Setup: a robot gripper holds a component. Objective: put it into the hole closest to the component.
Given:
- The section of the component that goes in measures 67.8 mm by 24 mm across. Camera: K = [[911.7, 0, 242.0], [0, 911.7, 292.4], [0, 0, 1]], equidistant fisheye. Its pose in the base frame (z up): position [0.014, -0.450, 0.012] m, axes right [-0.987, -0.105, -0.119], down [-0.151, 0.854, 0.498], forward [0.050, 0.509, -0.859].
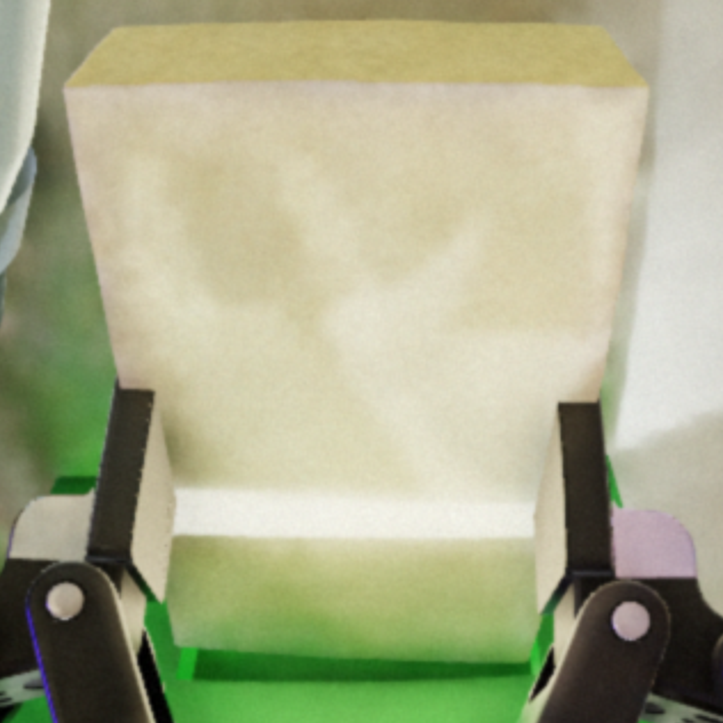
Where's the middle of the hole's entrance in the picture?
[358, 628]
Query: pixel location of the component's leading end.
[354, 611]
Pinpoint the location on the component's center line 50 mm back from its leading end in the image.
[359, 422]
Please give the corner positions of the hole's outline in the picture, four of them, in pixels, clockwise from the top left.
[196, 580], [527, 571], [541, 674], [175, 679]
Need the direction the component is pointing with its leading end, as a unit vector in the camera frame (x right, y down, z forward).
[0.07, 0.83, 0.55]
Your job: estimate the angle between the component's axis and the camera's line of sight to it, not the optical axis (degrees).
37°
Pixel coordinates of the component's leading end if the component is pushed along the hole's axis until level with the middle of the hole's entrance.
[355, 629]
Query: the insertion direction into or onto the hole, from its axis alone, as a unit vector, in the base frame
[-0.24, 0.97, 0.00]
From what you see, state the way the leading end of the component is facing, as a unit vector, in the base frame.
[-0.17, 0.98, -0.06]
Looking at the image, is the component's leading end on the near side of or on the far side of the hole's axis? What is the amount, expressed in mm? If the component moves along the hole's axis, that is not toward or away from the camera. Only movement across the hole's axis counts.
near side, 0.2 mm
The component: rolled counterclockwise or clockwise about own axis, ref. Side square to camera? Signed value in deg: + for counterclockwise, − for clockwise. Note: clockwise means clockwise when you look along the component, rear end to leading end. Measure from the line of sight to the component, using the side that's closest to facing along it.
-1
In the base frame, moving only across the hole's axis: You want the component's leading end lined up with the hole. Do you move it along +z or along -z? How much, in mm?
-z, 0.3 mm
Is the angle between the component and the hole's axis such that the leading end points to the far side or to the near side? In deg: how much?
far side, 4°
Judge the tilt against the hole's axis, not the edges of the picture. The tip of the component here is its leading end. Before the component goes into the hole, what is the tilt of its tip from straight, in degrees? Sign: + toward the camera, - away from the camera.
-4°
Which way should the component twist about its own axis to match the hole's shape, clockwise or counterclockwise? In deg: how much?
counterclockwise, 1°
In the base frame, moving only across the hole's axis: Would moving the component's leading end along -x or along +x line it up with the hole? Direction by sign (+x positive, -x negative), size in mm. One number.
-0.6
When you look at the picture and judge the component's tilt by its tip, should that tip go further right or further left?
The tip should go further right.
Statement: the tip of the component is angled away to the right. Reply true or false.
false
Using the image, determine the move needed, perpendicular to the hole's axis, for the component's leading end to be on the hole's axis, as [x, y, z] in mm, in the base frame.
[-0.6, -0.1, -0.3]
